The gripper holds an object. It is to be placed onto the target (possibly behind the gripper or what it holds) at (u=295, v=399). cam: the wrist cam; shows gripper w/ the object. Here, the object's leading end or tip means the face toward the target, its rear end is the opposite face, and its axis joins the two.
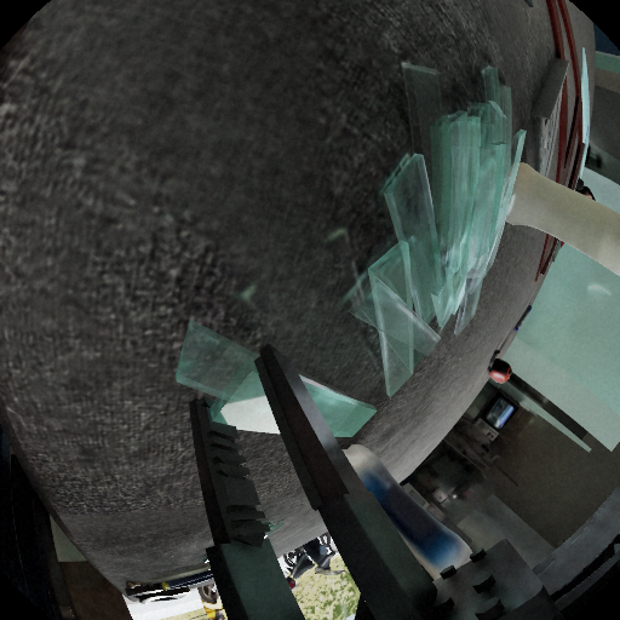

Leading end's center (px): (319, 412)
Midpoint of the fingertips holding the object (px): (239, 385)
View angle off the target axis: 60°
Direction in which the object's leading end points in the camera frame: [-0.58, -0.53, 0.62]
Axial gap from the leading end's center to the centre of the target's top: 15.7 mm
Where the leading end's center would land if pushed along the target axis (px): (300, 390)

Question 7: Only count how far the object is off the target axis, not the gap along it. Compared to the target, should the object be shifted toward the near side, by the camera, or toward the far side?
Toward the far side, 4.3 mm.

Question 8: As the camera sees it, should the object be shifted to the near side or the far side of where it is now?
the far side

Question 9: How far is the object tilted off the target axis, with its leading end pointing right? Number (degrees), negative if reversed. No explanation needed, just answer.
0

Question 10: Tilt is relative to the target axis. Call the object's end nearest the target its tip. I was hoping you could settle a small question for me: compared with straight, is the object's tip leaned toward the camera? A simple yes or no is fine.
Yes

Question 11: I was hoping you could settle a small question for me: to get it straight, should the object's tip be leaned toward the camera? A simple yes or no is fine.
No
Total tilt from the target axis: 4°
